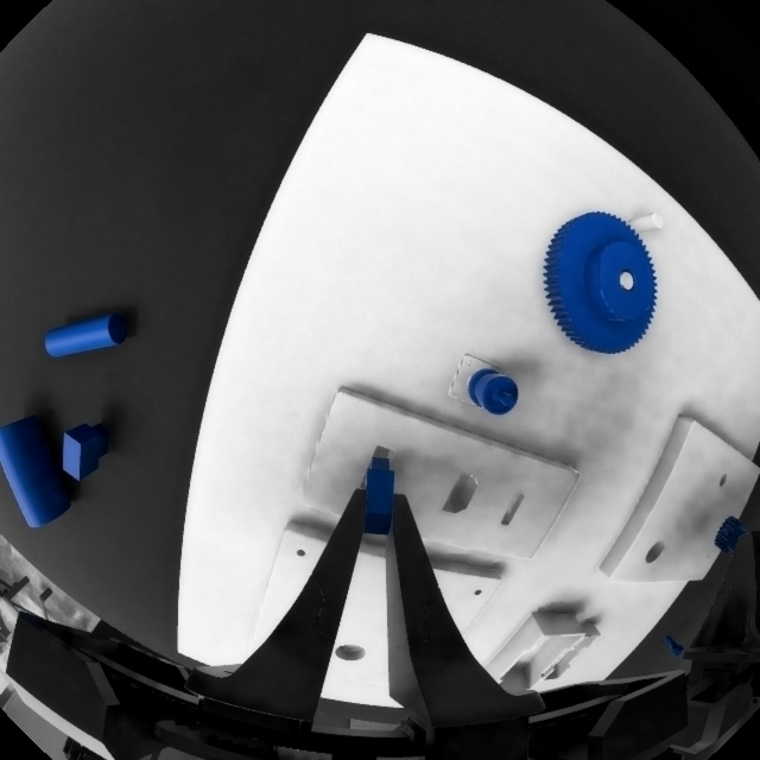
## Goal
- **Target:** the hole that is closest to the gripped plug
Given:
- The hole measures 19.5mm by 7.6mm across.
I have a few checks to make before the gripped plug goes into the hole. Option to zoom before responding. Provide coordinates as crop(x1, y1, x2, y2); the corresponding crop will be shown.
crop(300, 430, 430, 560)
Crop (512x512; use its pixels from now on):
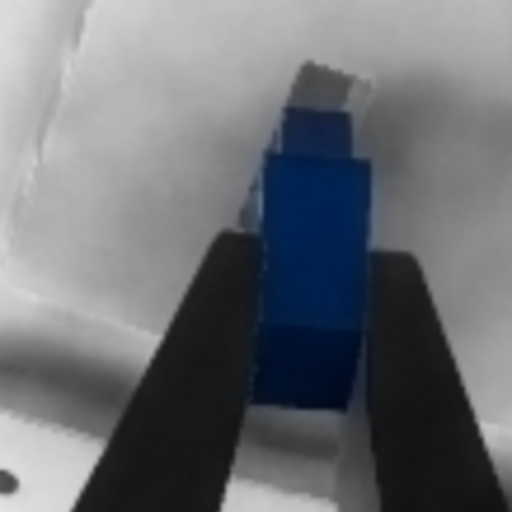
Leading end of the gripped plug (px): (307, 186)
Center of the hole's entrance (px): (305, 157)
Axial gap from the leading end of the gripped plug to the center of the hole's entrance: 2.5 mm
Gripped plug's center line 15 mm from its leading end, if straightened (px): (315, 261)
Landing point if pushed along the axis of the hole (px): (306, 175)

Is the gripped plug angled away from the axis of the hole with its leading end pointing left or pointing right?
Right

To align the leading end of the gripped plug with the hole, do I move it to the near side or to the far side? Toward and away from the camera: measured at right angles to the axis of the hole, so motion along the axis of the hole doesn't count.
Near side

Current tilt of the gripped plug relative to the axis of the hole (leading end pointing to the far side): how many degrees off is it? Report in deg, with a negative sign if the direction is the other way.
-9

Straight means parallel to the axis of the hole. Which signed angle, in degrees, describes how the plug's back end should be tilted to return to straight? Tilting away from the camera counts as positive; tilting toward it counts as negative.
-9°

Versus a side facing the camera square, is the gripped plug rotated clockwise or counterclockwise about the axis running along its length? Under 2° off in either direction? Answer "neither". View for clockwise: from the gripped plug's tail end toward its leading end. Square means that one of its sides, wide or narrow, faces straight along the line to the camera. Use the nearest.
Clockwise

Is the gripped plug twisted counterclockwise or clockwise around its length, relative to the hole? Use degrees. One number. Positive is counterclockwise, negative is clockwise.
15

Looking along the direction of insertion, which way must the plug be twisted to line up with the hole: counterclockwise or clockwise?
clockwise
